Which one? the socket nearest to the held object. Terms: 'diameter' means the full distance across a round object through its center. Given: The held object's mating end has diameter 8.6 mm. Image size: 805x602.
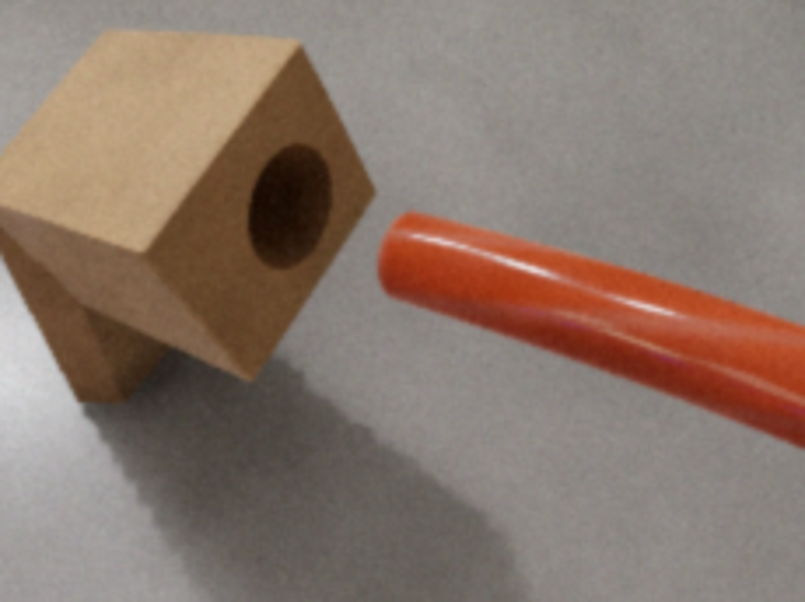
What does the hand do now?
It's lined up and straight, so slide it straight in.
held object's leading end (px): (401, 254)
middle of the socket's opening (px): (292, 207)
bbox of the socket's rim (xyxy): [248, 143, 332, 270]
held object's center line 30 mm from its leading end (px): (702, 350)
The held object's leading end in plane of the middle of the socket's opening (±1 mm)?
no
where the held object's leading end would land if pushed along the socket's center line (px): (298, 224)
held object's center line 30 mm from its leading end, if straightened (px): (701, 358)
